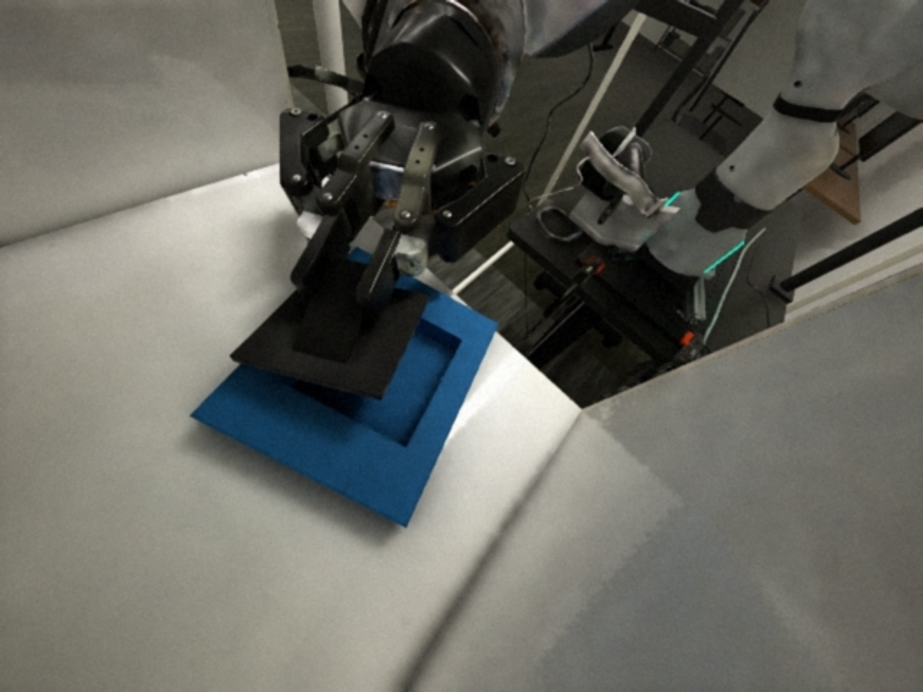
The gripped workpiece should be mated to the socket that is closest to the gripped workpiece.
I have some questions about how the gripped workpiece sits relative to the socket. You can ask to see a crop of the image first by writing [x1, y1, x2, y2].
[170, 130, 590, 550]
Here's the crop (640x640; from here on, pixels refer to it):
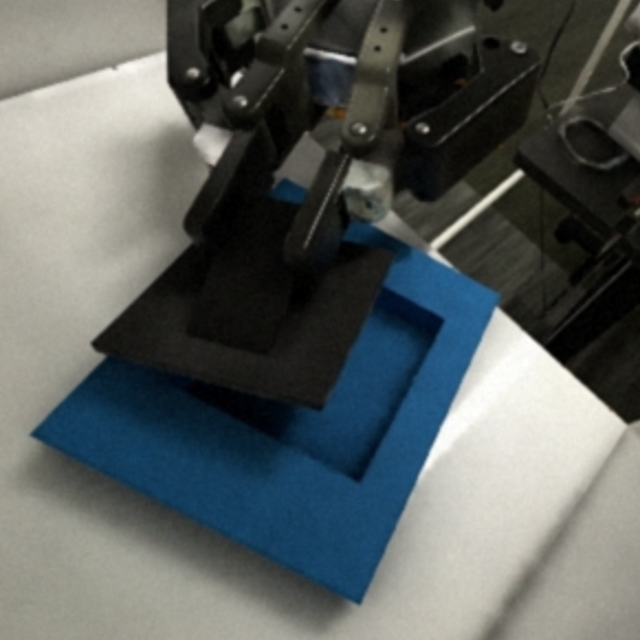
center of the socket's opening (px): (323, 347)
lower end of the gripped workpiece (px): (266, 301)
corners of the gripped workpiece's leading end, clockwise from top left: (226, 219), (395, 261), (322, 414), (95, 354)
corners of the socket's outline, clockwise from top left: (293, 237), (445, 319), (359, 483), (167, 382)
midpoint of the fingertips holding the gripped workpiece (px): (252, 262)
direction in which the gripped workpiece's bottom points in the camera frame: [-0.13, 0.66, 0.74]
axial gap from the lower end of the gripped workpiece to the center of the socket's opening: 14 mm
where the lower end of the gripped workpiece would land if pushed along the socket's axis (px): (269, 320)
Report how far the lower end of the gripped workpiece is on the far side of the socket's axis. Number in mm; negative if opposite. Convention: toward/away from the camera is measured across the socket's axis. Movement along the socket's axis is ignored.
11
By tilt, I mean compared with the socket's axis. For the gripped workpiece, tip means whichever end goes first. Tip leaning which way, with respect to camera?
Toward the camera.
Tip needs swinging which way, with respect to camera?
Away from the camera.
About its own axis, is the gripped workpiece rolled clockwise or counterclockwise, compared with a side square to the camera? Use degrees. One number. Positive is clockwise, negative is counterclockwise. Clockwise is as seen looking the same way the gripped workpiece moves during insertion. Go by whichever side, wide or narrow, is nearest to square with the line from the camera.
35
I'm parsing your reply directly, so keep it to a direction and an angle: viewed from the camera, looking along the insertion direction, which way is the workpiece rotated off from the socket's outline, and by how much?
counterclockwise 9°
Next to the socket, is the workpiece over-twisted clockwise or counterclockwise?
counterclockwise
